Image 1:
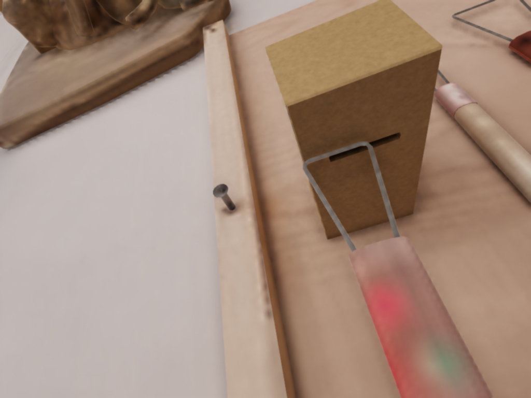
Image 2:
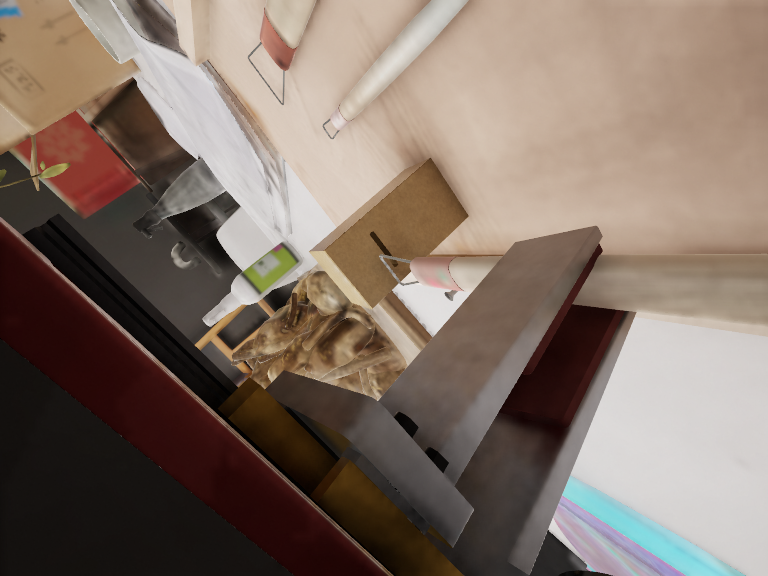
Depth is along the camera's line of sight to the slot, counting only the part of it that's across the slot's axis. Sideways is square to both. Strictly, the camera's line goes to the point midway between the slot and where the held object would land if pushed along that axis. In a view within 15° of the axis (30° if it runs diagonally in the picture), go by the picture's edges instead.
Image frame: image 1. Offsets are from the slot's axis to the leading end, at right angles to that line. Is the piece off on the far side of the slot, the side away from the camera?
No

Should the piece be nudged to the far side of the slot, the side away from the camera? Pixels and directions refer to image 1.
Yes

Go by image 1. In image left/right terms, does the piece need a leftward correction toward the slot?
No

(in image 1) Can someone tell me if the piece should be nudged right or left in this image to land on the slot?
It should be nudged right.
